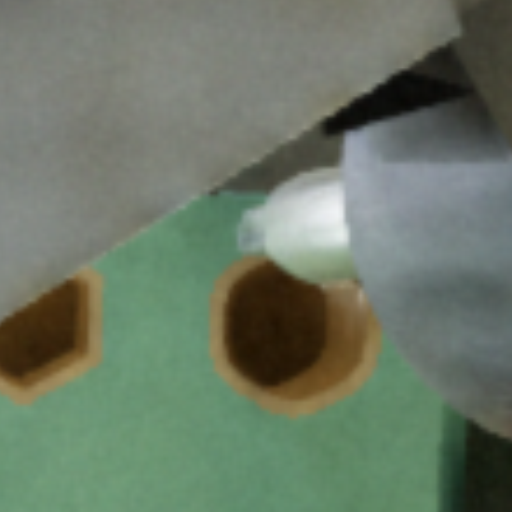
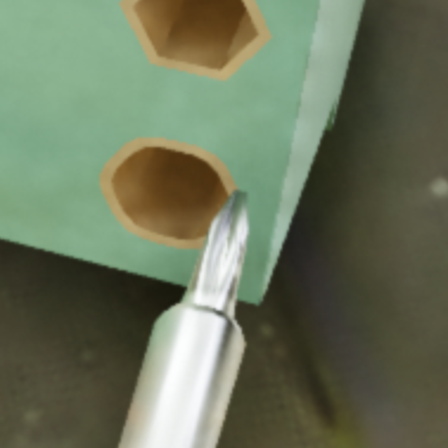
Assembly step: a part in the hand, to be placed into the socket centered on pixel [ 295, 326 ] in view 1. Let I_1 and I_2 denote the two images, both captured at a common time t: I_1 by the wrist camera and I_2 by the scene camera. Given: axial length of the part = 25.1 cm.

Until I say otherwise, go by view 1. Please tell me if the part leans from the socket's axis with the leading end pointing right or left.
Left

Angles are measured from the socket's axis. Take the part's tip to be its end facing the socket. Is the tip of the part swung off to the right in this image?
No.
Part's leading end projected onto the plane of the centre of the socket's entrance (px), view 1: (240, 237)
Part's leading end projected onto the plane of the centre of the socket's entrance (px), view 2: (247, 176)
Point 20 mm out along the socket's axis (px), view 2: (121, 312)

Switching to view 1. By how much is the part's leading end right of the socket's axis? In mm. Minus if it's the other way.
-5

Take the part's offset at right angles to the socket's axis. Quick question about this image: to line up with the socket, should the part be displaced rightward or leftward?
It should be displaced rightward.
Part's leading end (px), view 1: (243, 237)
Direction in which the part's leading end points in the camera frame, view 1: [-0.35, 0.14, 0.93]

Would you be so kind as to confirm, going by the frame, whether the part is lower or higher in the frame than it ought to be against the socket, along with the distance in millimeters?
Higher, 8 mm
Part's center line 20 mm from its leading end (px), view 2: (198, 341)
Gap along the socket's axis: 3 mm
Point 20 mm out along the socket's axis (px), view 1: (322, 330)
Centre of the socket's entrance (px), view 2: (170, 194)
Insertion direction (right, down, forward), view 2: [0.39, -0.70, 0.59]
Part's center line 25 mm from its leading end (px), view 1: (338, 221)
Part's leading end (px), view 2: (241, 190)

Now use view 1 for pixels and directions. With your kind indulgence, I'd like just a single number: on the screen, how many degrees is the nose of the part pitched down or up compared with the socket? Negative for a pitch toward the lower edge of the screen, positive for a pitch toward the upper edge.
-2.2°

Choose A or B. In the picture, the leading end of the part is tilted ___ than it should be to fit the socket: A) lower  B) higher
A

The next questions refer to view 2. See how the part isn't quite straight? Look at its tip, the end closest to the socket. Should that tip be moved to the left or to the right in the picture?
Right
